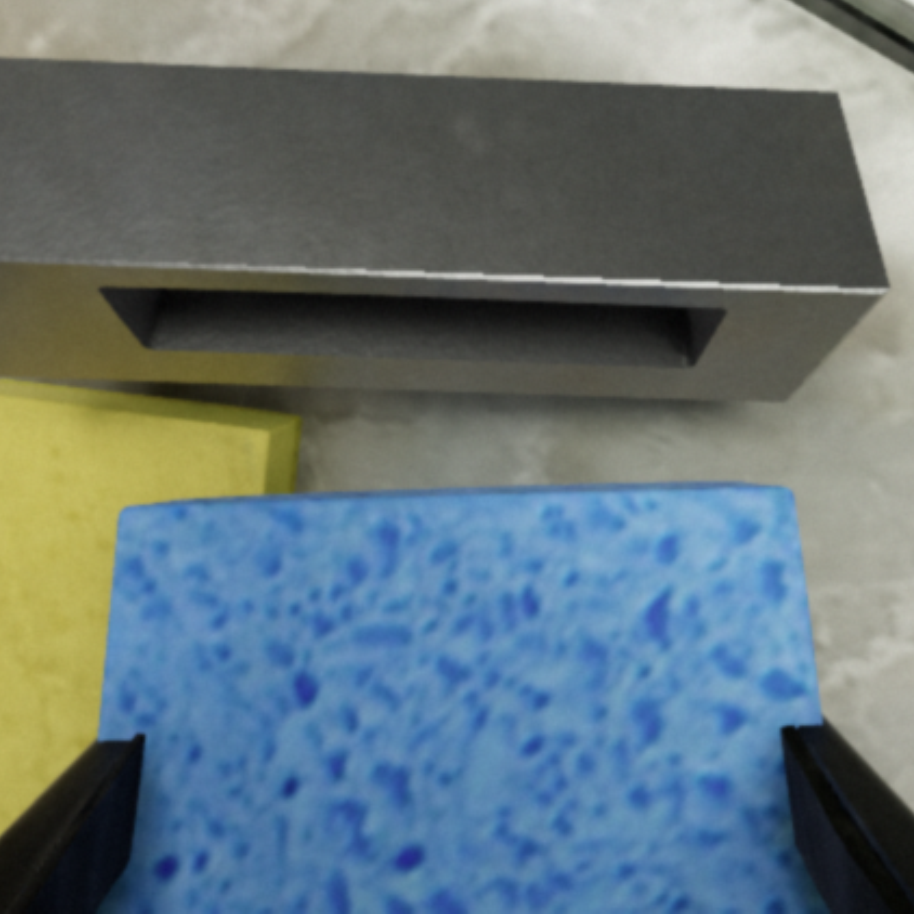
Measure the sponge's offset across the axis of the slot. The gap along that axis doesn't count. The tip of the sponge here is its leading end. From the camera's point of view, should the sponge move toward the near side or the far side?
Toward the near side.
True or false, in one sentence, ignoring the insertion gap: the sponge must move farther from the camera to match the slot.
False, it must not move farther from the camera.
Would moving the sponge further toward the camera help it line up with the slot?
Yes
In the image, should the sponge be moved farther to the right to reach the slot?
No
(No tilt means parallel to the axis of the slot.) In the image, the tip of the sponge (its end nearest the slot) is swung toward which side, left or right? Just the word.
left
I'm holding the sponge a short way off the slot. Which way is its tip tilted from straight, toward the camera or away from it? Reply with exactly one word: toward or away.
toward
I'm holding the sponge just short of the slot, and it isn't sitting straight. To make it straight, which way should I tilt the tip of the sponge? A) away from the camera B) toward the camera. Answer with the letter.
A
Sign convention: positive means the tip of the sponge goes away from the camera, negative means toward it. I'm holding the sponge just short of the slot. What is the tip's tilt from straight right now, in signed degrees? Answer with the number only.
-16
